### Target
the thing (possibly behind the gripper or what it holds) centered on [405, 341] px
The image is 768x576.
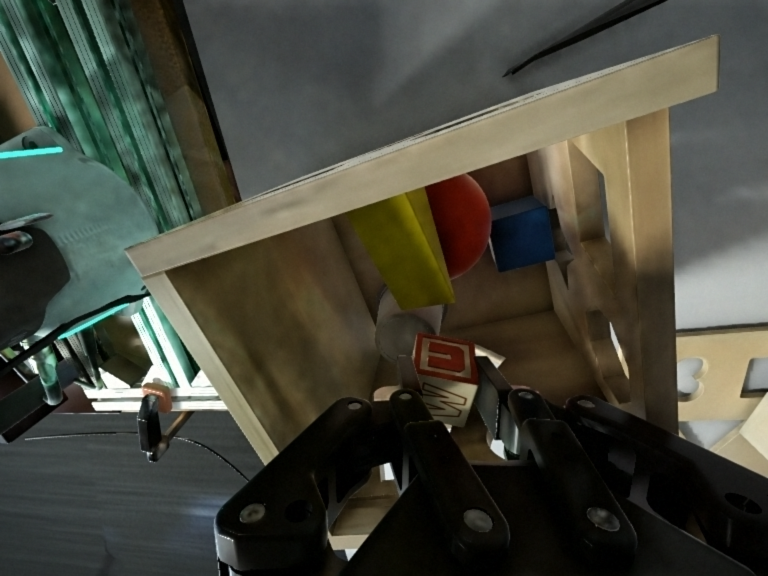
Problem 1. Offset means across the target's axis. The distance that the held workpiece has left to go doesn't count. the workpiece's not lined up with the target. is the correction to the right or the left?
to the left

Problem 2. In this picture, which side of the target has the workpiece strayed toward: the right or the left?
It has strayed toward the right.

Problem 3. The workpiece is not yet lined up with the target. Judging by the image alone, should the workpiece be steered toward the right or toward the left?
Toward the left

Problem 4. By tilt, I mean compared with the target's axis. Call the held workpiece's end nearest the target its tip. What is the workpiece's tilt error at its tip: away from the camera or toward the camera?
The tip is off by 5° toward the camera.

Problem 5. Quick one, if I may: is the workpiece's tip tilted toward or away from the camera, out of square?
Toward

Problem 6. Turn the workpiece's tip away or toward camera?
away

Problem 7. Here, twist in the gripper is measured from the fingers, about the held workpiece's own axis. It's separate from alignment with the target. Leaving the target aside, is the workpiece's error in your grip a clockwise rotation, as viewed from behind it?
Yes

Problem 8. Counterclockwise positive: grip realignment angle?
+5°

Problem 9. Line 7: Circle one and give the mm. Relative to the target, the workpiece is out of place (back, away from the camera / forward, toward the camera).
Forward, toward the camera, 2 mm
